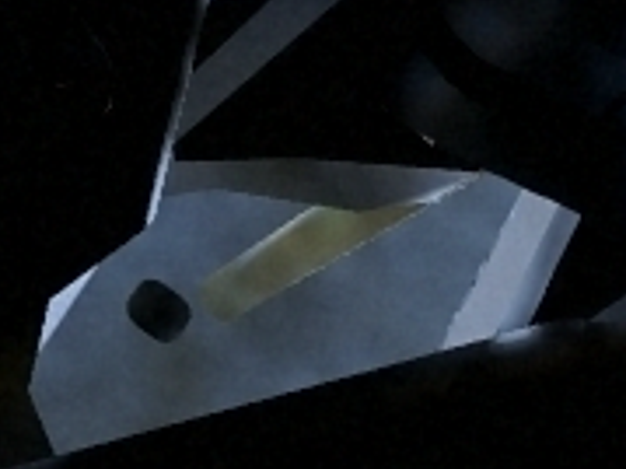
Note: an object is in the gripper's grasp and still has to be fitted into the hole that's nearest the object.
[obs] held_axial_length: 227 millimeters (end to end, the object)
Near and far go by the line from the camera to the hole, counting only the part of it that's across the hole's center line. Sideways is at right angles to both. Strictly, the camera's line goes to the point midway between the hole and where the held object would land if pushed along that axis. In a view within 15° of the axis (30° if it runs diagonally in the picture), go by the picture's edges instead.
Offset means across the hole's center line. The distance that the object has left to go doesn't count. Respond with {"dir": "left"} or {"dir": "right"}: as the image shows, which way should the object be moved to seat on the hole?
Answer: {"dir": "left"}
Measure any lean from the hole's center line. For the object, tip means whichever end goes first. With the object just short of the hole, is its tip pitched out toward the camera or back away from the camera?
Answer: Back away from the camera
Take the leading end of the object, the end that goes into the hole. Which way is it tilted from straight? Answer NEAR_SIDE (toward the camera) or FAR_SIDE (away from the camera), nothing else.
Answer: FAR_SIDE
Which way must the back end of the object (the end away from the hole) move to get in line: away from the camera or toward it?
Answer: Away from the camera
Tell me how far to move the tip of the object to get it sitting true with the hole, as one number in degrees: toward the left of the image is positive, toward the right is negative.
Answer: -10°
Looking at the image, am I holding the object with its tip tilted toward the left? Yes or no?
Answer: Yes
